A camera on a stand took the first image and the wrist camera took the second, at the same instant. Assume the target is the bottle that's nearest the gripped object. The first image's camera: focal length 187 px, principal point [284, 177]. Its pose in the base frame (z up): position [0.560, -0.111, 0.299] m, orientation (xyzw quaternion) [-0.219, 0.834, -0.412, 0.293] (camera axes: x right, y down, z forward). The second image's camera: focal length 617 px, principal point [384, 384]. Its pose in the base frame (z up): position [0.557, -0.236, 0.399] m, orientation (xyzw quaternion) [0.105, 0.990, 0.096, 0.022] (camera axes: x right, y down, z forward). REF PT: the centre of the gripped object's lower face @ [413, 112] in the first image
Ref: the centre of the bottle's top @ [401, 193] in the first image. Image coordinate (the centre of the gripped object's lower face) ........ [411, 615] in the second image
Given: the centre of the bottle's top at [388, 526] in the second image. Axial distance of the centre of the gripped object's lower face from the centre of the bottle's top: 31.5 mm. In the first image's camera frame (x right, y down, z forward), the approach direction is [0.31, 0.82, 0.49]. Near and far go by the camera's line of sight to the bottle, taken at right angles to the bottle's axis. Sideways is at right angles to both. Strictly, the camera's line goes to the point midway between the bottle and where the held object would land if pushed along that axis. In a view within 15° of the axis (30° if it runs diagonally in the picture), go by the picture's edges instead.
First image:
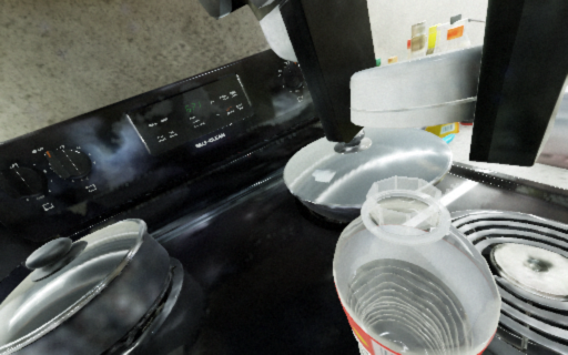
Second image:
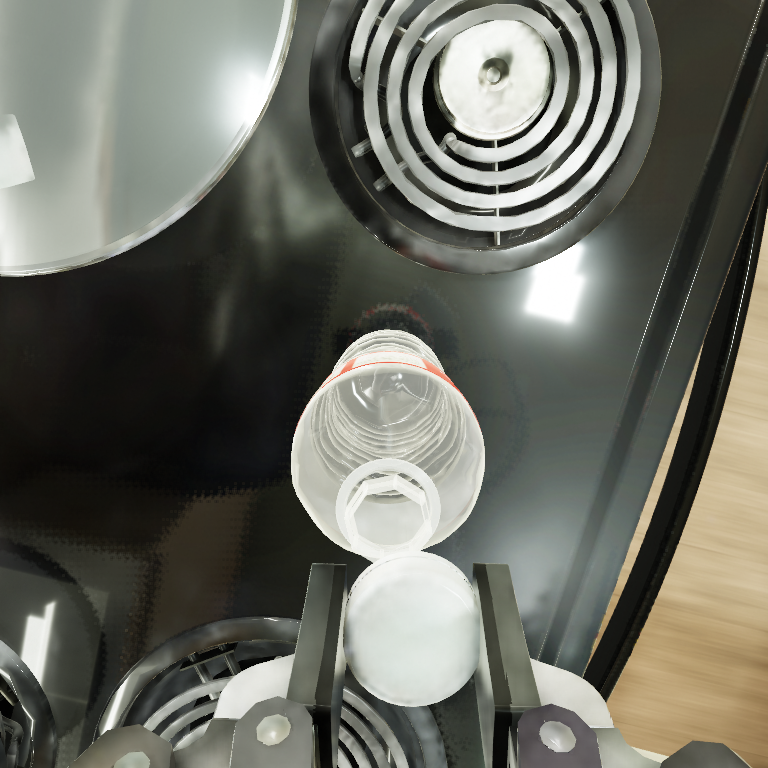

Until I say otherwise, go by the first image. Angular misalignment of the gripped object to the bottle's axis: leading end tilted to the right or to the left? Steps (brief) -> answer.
Leading end at [413, 112]
10 mm back along its center line: [416, 66]
If it were straight, that would be at [414, 67]
The difference has a component of 2.6 px to the right
At about 5.78 px/mm, that's 2.6 / 5.78 = 0.4 mm
Its tail end leans asin(0.4 / 10) = 2° that way, so its leading end points to the left
=> Left

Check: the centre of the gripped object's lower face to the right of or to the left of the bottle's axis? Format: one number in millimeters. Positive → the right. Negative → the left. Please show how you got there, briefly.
Leading end at [413, 112], bottle at [401, 193]
Gap along the axis ≈ 31.5 mm
Pushed straight on, it lands at [410, 208]
Its miss has a component of 8.9 px to the right
Scale that way ≈ 3.5 px/mm
Offset = 8.9 / 3.5 = 2.5 mm
=> 2.5

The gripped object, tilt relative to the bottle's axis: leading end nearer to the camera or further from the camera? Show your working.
If it were straight, the gripped object would be seen about 71° from end-on
It's seen about 79° from end-on
Its tail end leans 79 - 71 = 8° further from the camera, so its leading end points nearer to the camera
=> Nearer

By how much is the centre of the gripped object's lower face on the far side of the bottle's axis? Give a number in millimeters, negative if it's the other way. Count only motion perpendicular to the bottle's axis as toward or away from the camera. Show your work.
The first image: leading end at [413, 112], bottle at [401, 193]
The second image: leading end at [411, 615], bottle at [388, 526]
Let g be the gap along the axis, d the offset away from the first image's camera, and s the offset to the right in the first image
s ≈ 2.5 mm
In the first image it looks 19.6 mm out along the axis: 0.77 g + 0.63 d - 0.01 s = 19.6
In the second image it looks 18.1 mm out along the axis: 0.41 g - 0.82 d - 0.39 s = 18.1
Solving: g = 31.6 mm, d = -7.5 mm
=> -7.5
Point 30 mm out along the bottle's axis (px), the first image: [401, 110]
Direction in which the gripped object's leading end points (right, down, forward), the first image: [0.21, 0.89, 0.41]
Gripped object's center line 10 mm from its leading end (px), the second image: [411, 637]
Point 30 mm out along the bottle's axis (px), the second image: [386, 585]
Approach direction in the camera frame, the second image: [0.02, -0.19, 0.98]
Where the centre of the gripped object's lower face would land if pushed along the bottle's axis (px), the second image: [408, 547]
